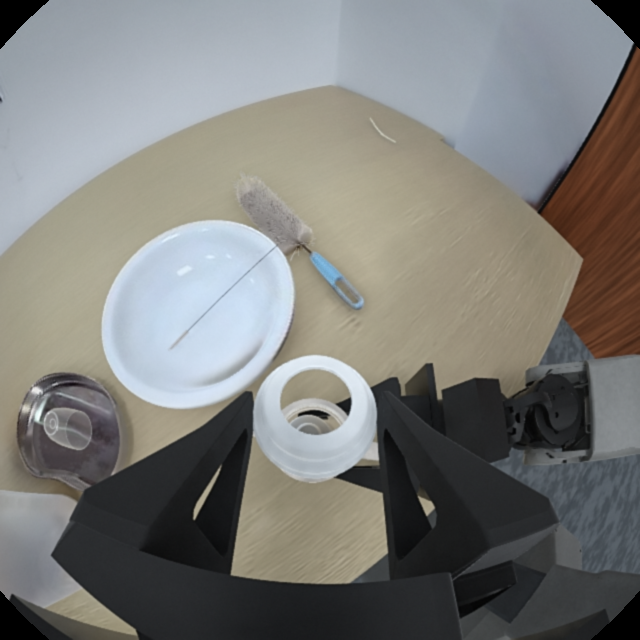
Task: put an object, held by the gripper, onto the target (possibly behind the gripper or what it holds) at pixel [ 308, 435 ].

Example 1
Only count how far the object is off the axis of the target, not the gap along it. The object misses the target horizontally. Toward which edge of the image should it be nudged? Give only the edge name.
left
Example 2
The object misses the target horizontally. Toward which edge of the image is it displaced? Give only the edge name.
right
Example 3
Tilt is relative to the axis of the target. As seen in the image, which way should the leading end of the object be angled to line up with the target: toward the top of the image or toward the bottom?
top
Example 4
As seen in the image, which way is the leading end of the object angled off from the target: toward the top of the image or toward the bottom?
bottom
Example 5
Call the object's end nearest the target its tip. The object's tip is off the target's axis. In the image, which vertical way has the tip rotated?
Down
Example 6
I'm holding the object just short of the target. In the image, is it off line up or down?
up
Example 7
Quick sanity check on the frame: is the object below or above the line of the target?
Above
